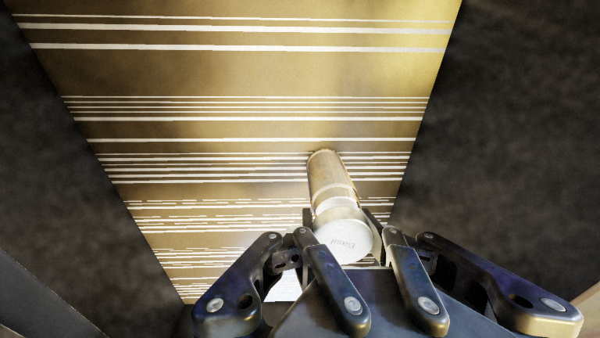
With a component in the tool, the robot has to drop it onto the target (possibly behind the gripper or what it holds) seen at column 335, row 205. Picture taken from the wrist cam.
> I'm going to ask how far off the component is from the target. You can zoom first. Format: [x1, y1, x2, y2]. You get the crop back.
[280, 170, 380, 270]
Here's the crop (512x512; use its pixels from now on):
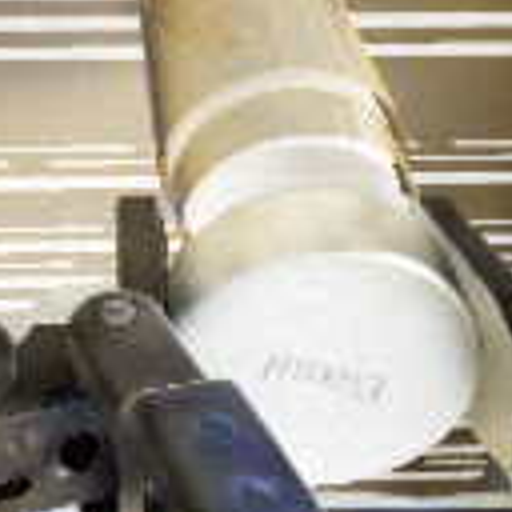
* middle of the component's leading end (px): (304, 306)
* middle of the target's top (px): (285, 180)
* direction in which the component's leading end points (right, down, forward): [0.00, -0.42, 0.91]
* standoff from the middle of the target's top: 27.0 mm
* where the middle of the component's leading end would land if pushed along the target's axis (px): (272, 184)
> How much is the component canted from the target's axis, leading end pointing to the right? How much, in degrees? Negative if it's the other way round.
0
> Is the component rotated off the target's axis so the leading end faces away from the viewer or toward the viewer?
away
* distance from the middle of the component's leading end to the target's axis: 2.4 mm
